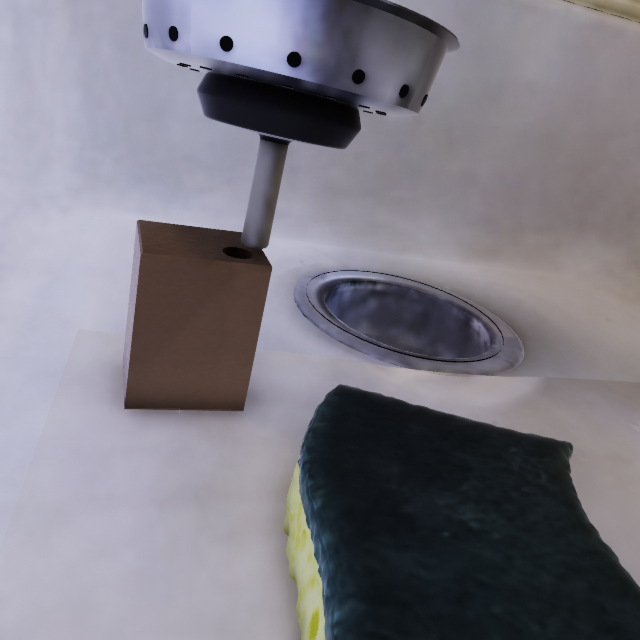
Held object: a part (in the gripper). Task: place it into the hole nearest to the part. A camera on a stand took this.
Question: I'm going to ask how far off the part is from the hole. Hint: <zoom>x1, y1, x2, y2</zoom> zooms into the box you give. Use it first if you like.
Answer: <zoom>180, 140, 330, 290</zoom>
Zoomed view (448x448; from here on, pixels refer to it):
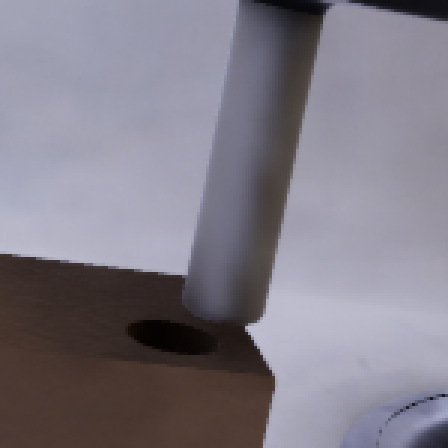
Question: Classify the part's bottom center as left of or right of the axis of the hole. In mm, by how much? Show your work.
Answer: Bottom at (220, 318), hole at (173, 337)
Gap along the axis ≈ 2.1 mm
Pushed straight in, it lands at (217, 339)
Its miss has a component of 43.0 px right
Scale that way ≈ 10.72 px/mm
Offset = 43.0 / 10.72 = 4.0 mm
Answer: 4.0 mm right
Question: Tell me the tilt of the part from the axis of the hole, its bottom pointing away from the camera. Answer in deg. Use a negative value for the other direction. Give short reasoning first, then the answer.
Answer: Bottom at (220, 318)
20 mm back along its center line: (261, 106)
If it were straight, that would be at (259, 109)
The difference has a component of 4.9 px away from the camera
At about 2.3 px/mm, that's 4.9 / 2.3 = 2.1 mm
Its rear end leans asin(2.1 / 20) = 6° that way, so its bottom points towards the camera
Answer: -6
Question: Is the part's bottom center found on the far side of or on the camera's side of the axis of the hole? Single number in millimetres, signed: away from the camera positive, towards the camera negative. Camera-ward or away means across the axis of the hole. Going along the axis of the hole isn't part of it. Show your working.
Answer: Bottom at (220, 318), hole at (173, 337)
Gap along the axis ≈ 2.1 mm
Pushed straight in, it lands at (217, 339)
Its miss has a component of 5.8 px away from the camera
Scale that way ≈ 3.47 px/mm
Offset = 5.8 / 3.47 = 1.7 mm
Answer: 1.7
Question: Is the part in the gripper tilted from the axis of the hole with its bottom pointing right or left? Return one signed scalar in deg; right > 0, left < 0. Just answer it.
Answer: 0
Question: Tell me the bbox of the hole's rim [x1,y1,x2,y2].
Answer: [126, 319, 220, 355]
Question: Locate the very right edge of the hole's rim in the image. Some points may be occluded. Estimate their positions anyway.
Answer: (221, 346)
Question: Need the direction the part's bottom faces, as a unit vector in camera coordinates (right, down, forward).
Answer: [-0.22, 0.93, 0.30]
